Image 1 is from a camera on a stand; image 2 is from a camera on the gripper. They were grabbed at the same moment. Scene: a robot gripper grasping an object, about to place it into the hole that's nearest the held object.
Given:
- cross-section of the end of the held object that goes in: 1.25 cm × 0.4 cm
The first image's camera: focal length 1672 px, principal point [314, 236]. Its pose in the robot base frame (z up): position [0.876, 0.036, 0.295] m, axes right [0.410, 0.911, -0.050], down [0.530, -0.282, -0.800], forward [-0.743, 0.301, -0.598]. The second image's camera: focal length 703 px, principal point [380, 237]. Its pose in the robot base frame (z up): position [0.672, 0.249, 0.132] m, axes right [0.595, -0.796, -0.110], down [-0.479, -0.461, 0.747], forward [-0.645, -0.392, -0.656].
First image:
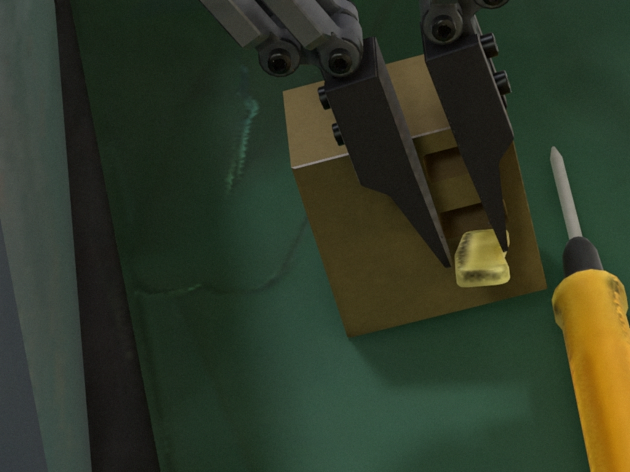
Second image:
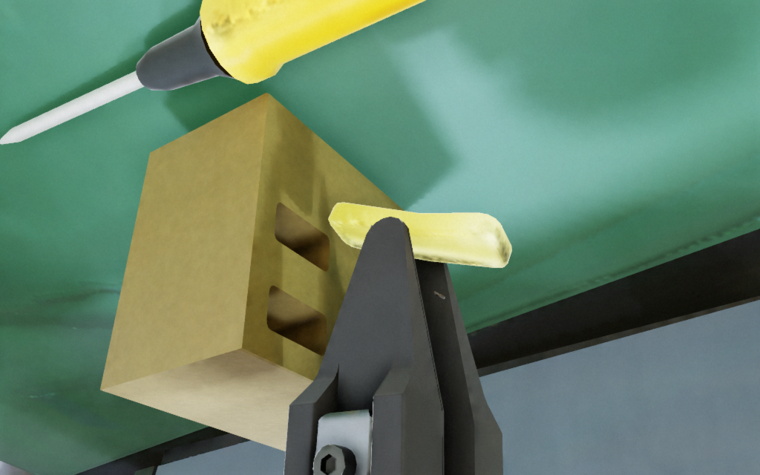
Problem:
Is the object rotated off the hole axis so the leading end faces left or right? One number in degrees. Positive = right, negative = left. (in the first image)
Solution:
+7

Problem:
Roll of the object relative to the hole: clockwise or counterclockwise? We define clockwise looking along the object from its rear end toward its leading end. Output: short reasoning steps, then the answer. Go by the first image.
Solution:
Across its leading end, its midline runs from [465, 238] to [506, 234]
Matched to the hole, that would run from [465, 240] to [506, 232]
So it's rolled about 6° clockwise
Final answer: clockwise

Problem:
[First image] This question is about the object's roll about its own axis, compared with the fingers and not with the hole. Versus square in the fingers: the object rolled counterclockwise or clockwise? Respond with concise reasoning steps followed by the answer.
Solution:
Across its leading end, its midline runs from [465, 238] to [506, 234]
Square in the fingers, that would run from [466, 241] to [505, 230]
So it's rolled about 11° clockwise
Final answer: clockwise

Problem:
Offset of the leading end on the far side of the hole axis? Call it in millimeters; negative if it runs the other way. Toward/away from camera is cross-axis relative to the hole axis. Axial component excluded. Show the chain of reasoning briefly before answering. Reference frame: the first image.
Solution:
The first image: leading end at [485, 236], hole at [473, 218]
The second image: leading end at [338, 224], hole at [303, 238]
Let g be the gap along the axis, d the offset away from the first image's camera, and s the offset to the right in the first image
s ≈ 1.8 mm
In the first image it looks 5.1 mm out along the axis: 0.6 g + 0.8 d = 5.1
In the second image it looks 0.0 mm across the axis (down is positive): -0.78 d - 0.62 s = 0.0
Solving: g = 10.4 mm, d = -1.4 mm
Final answer: -1.4

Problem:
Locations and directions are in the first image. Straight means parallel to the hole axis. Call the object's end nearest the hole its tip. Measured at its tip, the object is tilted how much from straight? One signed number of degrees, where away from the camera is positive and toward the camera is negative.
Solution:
+23°

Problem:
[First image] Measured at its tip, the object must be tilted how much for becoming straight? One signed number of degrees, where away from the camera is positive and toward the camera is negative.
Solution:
-23°
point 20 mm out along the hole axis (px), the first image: [485, 265]
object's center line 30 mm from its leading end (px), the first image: [479, 272]
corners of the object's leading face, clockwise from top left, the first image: [464, 230], [505, 226], [507, 241], [466, 245]
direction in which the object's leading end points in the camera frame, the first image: [0.15, -0.28, 0.95]
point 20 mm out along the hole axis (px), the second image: [384, 207]
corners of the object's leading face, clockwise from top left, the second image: [330, 201], [354, 230], [346, 247], [321, 218]
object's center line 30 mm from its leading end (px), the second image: [477, 242]
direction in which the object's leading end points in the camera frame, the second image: [-0.83, -0.11, 0.54]
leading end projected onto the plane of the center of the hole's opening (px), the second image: [297, 240]
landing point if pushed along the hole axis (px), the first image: [479, 212]

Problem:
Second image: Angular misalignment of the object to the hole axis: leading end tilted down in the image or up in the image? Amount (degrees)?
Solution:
up, 22°

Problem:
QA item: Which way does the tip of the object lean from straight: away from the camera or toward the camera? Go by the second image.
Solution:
The tip leans 9° away from the camera.

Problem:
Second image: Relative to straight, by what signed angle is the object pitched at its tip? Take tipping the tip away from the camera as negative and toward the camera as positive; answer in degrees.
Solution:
-9°
